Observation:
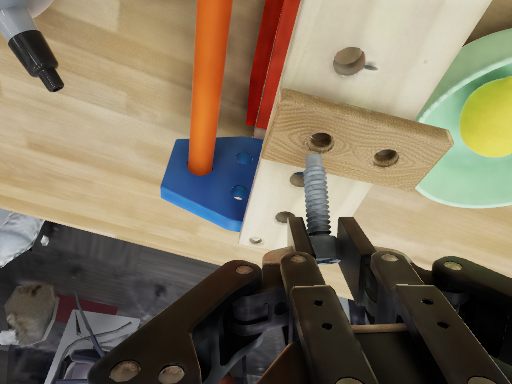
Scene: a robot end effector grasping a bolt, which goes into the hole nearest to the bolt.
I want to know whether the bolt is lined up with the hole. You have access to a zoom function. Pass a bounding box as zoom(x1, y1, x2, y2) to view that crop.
zoom(240, 130, 360, 250)
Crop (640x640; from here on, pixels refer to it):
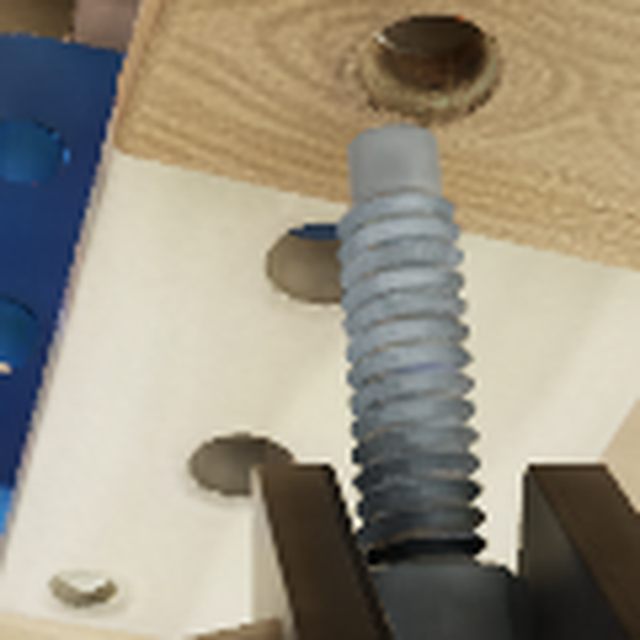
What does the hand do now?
Swing the bolt's tail end 20 degrees nearer to the camera, pivoting on its leading end. Move the bolt 3.7 mm to the right. Then slide it straight in.
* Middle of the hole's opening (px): [428, 71]
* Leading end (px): [392, 141]
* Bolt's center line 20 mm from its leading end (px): [407, 343]
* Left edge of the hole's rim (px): [358, 75]
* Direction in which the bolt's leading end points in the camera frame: [-0.01, -0.94, 0.35]
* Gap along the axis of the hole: 9.0 mm
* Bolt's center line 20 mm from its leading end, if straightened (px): [397, 302]
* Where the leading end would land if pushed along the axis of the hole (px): [389, 75]
